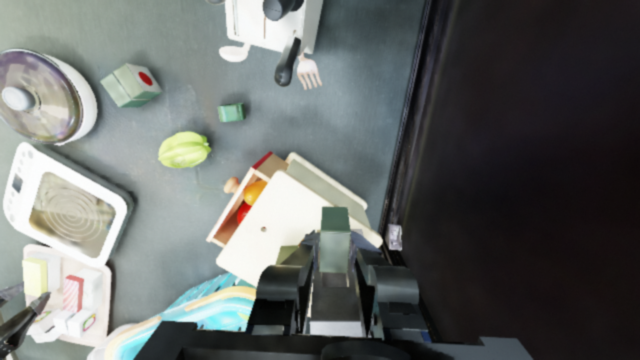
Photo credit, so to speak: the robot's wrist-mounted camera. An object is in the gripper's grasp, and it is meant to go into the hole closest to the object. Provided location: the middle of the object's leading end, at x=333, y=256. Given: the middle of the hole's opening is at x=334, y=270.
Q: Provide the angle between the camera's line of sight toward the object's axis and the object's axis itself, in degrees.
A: 50

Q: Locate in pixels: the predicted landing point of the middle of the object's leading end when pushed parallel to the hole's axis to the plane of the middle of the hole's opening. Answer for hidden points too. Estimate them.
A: x=333, y=275

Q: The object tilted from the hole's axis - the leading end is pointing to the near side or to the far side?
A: Far side

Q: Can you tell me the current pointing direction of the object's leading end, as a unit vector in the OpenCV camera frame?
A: [-0.02, 0.93, 0.38]

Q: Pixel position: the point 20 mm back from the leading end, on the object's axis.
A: x=334, y=236

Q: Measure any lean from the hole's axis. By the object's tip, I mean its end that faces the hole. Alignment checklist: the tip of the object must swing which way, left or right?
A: right

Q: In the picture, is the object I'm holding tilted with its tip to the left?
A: Yes

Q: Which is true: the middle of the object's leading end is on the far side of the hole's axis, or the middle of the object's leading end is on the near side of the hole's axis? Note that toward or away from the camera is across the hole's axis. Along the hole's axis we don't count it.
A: Near side

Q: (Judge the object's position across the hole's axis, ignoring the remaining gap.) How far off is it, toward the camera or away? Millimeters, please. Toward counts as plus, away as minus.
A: +7 mm

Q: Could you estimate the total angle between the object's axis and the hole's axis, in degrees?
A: 5
